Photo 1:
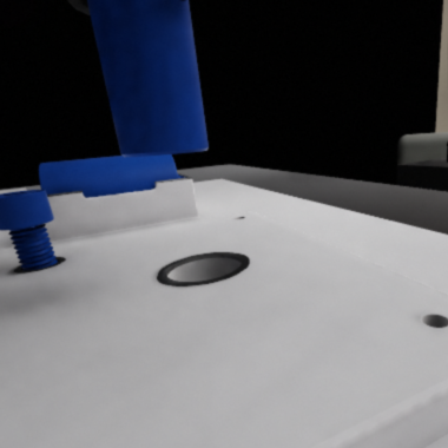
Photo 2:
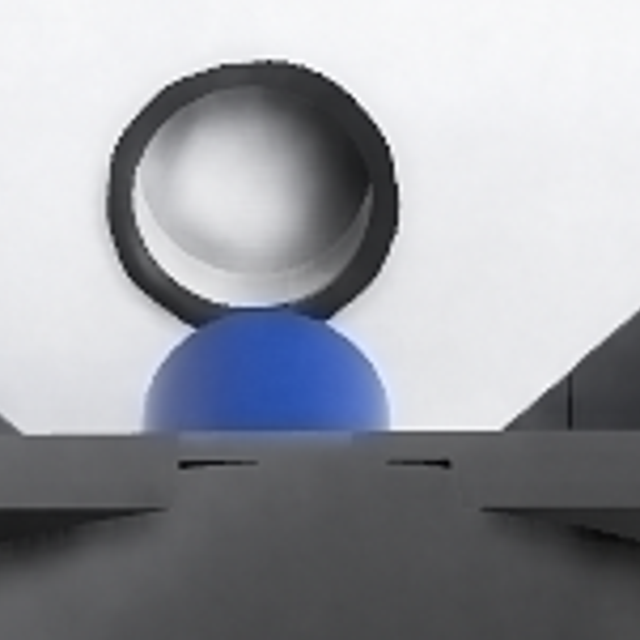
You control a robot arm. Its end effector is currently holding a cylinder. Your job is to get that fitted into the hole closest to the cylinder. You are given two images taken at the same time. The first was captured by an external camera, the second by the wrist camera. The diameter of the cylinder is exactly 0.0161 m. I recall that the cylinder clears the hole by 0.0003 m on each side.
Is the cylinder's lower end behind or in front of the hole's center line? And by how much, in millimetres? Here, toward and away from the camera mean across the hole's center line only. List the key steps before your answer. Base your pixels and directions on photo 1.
Photo 1: leading end at (166, 153), hole at (204, 266)
Photo 2: leading end at (265, 423), hole at (251, 201)
Let g be the gap along the axis, d the offset away from photo 1's camera, and s the offset to the right in photo 1
s ≈ -3.5 mm
In photo 1 it looks 22.9 mm out along the axis: 0.94 g + 0.33 d + 0.01 s = 22.9
In photo 2 it looks 2.0 mm across the axis (right is positive): -0.85 d + 0.52 s = 2.0
Solving: g = 26.0 mm, d = -4.5 mm
Answer: in front, 4.5 mm
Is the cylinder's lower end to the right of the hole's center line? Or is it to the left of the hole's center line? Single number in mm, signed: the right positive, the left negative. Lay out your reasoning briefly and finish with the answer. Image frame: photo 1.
Leading end at (166, 153), hole at (204, 266)
Gap along the axis ≈ 25.9 mm
Pushed straight in, it lands at (190, 276)
Its miss has a component of 15.8 px to the left
Scale that way ≈ 4.58 px/mm
Offset = 15.8 / 4.58 = 3.4 mm
Answer: -3.4
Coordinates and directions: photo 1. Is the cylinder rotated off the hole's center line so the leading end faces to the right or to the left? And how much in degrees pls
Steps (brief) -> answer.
Leading end at (166, 153)
20 mm back along its center line: (145, 34)
If it were straight, that would be at (144, 34)
The difference has a component of 1.8 px to the right
At about 6.06 px/mm, that's 1.8 / 6.06 = 0.3 mm
Its tail end leans asin(0.3 / 20) = 1° that way, so its leading end points to the left
Answer: left, 1°
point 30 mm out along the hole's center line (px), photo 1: (180, 130)
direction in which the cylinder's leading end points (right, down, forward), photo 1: [0.07, 0.94, 0.33]
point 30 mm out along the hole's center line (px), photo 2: (239, 373)
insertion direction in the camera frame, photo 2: [0.10, -0.45, 0.89]
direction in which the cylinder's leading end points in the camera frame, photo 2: [0.08, -0.45, 0.89]
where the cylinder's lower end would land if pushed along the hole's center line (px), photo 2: (273, 271)
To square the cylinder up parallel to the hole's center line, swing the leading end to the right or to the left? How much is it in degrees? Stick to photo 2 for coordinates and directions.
right, 1°
